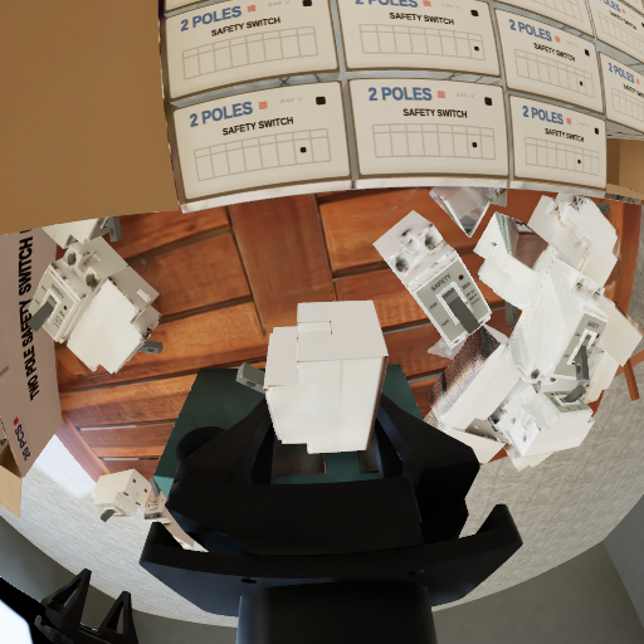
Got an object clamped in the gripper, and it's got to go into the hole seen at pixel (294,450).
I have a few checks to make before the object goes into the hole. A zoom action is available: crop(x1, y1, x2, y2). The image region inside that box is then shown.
crop(220, 230, 540, 550)
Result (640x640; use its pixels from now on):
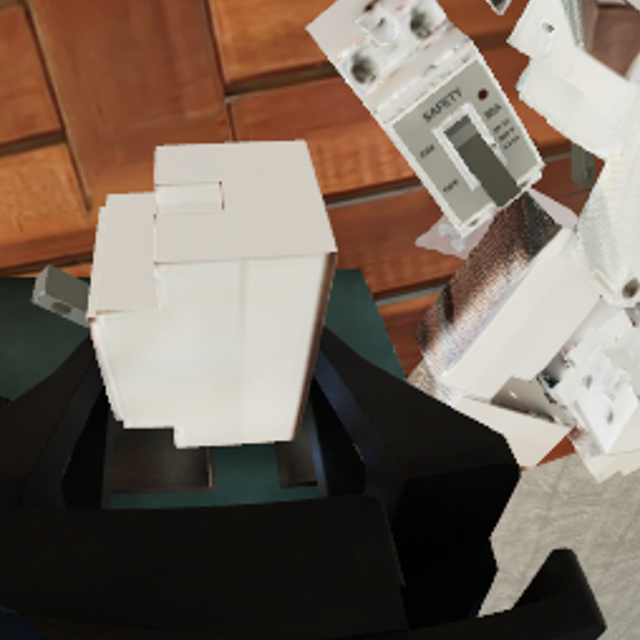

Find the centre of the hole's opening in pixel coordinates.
[149, 440]

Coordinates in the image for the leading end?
[232, 393]

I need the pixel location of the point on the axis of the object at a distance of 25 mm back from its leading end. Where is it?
[233, 346]

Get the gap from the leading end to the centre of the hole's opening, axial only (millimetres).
8.9

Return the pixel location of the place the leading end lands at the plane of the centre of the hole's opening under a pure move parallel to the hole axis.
[232, 413]

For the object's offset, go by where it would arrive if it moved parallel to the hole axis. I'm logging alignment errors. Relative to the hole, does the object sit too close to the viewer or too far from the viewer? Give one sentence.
It sits too far from the viewer.

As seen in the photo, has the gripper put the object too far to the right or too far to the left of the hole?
It has put it too far to the right.

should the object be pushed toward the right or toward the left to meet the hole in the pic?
toward the left

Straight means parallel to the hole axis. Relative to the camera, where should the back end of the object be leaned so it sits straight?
Away from the camera

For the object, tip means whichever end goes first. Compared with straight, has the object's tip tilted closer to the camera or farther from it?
Farther from the camera.

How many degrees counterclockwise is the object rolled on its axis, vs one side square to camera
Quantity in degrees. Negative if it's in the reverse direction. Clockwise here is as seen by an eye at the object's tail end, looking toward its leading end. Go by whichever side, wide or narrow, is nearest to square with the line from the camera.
5

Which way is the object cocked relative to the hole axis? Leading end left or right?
Right
